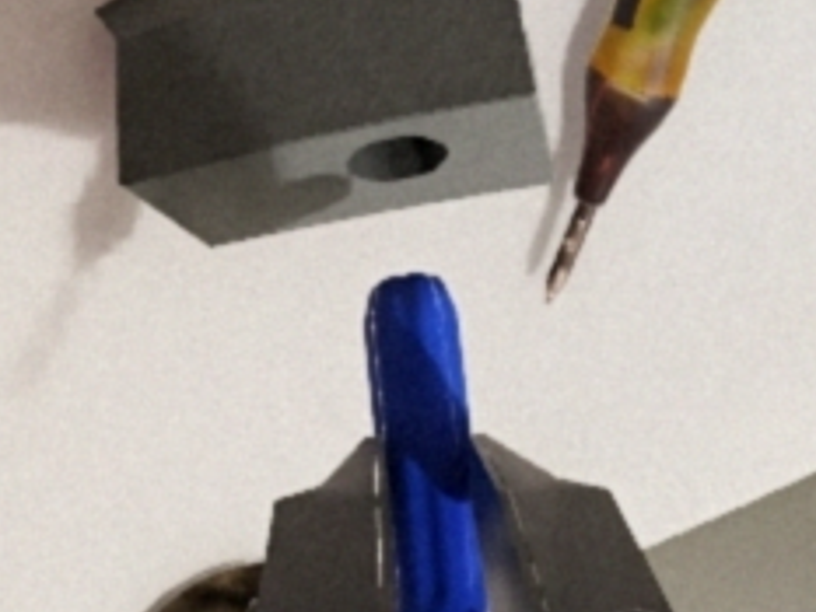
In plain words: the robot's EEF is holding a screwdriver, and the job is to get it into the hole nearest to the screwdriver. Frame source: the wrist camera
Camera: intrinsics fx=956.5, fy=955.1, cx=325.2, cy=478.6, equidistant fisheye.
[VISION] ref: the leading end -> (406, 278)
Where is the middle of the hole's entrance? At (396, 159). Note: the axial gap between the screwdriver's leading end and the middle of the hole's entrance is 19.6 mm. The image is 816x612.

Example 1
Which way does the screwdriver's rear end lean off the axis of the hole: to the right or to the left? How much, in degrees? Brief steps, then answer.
Leading end at (406, 278)
30 mm back along its center line: (427, 478)
If it were straight, that would be at (427, 477)
The difference has a component of 0.2 px to the right
At about 6.9 px/mm, that's 0.2 / 6.9 = 0.0 mm
Its rear end leans asin(0.0 / 30) = 0° that way
So: 0°
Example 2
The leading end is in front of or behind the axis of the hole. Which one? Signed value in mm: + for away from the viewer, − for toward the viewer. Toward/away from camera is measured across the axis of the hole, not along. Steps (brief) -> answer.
Leading end at (406, 278), hole at (396, 159)
Gap along the axis ≈ 19.6 mm
Pushed straight in, it lands at (392, 161)
Its miss has a component of 0.8 px away from the viewer
Scale that way ≈ 2.67 px/mm
Offset = 0.8 / 2.67 = 0.3 mm
So: 0.3
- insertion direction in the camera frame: [-0.09, -0.99, 0.11]
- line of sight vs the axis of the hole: 65°
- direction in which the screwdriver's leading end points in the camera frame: [-0.10, -0.99, 0.05]
